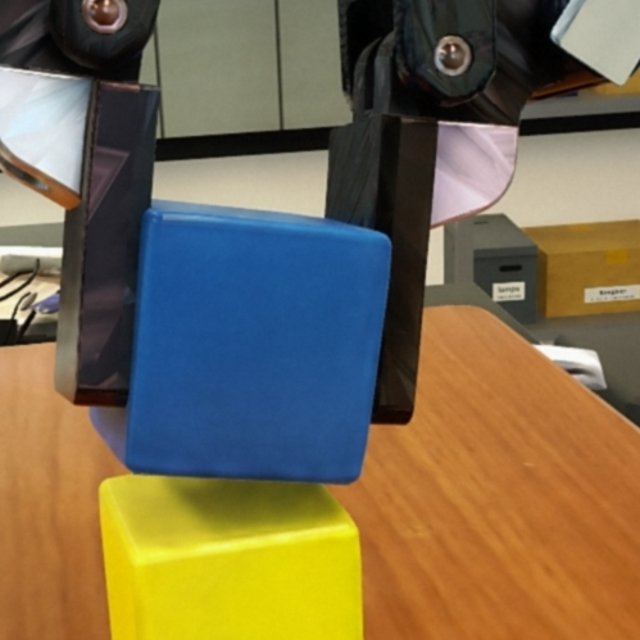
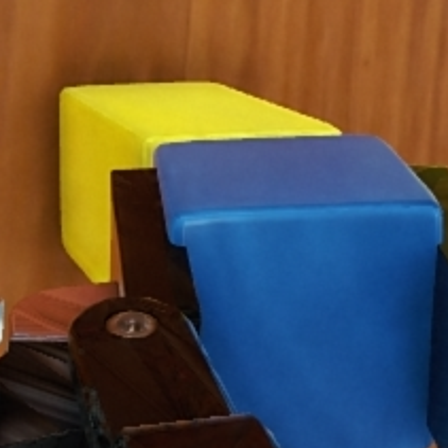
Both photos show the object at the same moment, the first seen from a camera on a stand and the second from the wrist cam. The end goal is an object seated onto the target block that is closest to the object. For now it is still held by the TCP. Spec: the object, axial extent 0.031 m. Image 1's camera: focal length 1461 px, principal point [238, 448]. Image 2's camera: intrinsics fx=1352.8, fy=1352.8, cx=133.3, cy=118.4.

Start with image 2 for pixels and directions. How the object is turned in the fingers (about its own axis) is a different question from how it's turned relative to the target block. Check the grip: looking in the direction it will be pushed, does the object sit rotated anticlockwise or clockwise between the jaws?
It sits rotated anticlockwise between the jaws.

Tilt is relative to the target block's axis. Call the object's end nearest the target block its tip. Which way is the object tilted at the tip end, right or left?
Right

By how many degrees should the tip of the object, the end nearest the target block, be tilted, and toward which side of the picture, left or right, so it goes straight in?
11° to the left

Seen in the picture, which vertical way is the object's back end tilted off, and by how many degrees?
Down, 6°

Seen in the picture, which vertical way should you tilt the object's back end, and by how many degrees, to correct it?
Up, 6°
